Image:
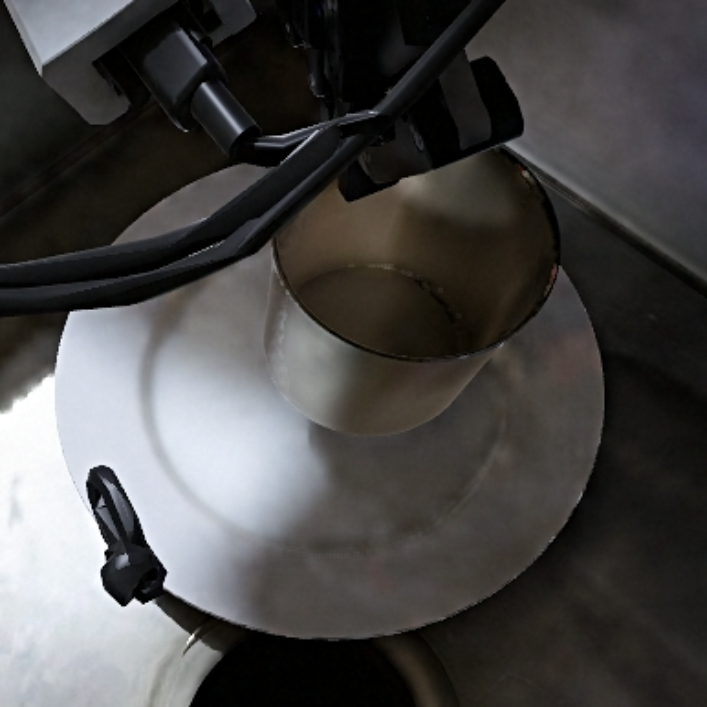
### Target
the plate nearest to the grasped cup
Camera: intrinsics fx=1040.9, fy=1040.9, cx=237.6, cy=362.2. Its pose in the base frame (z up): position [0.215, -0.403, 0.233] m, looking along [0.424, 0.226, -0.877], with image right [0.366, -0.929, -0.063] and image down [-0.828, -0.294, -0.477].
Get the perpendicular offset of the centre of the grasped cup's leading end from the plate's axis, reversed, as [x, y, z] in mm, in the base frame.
[-6.1, 12.1, 0.0]
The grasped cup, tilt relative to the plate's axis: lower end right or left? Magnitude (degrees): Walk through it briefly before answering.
Lower end at (365, 348)
50 mm back along its center line: (389, 278)
If it were straight, that would be at (371, 279)
The difference has a component of 17.8 px right
At about 2.85 px/mm, that's 17.8 / 2.85 = 6.2 mm
Its top leans asin(6.2 / 50) = 7° that way, so its lower end points left
Final answer: left, 7 degrees
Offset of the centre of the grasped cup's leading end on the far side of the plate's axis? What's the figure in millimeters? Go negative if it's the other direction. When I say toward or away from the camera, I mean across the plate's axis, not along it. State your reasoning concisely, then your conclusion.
Lower end at (365, 348), plate at (331, 367)
Gap along the axis ≈ 12.6 mm
Pushed straight in, it lands at (364, 363)
Its miss has a component of 5.7 px to the far side
Scale that way ≈ 2.16 px/mm
Offset = 5.7 / 2.16 = 2.6 mm
Final answer: +2.6
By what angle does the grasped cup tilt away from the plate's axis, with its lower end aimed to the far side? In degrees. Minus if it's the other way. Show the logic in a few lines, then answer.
Lower end at (365, 348)
50 mm back along its center line: (389, 278)
If it were straight, that would be at (371, 279)
The difference has a component of 2.6 px to the far side
At about 2.37 px/mm, that's 2.6 / 2.37 = 1.1 mm
Its top leans asin(1.1 / 50) = 1° that way, so its lower end points to the near side
Final answer: -1
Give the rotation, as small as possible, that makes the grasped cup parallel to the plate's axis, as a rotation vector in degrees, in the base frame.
[-7, -3, 0]
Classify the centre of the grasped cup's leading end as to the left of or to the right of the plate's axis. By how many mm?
right, 13.2 mm
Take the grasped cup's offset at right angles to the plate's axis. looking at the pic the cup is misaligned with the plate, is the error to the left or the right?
to the right
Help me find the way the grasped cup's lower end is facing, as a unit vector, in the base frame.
[-0.05, 0.11, -0.99]
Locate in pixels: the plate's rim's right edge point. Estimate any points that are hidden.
(597, 384)
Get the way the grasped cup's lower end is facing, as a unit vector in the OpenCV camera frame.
[-0.06, 0.48, 0.87]
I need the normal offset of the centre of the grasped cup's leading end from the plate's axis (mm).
13.5 mm
